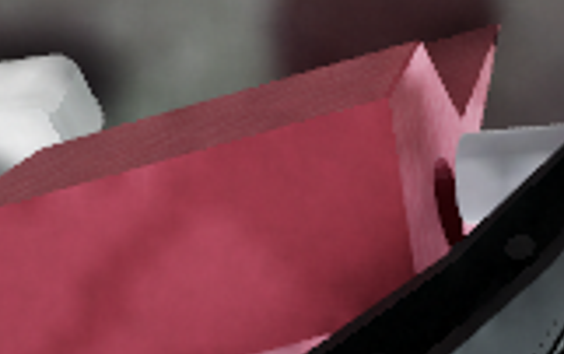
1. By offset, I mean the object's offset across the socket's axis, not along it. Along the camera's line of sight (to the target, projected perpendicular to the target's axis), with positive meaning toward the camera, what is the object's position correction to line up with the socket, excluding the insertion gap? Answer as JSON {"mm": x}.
{"mm": -3}
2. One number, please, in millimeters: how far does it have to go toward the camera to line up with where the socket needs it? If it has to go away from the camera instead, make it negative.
-3 mm
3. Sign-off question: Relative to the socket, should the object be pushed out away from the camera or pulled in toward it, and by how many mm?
Out away from the camera, 3 mm
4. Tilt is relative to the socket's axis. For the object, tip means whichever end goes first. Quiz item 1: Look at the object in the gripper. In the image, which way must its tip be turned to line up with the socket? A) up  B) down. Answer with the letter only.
B
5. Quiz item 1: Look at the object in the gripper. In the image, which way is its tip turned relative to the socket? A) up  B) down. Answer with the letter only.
A
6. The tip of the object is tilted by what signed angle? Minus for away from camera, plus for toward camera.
+4°
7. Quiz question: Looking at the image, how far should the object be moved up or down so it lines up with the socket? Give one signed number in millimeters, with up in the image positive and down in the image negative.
-2 mm
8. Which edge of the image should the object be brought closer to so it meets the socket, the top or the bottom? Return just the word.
bottom
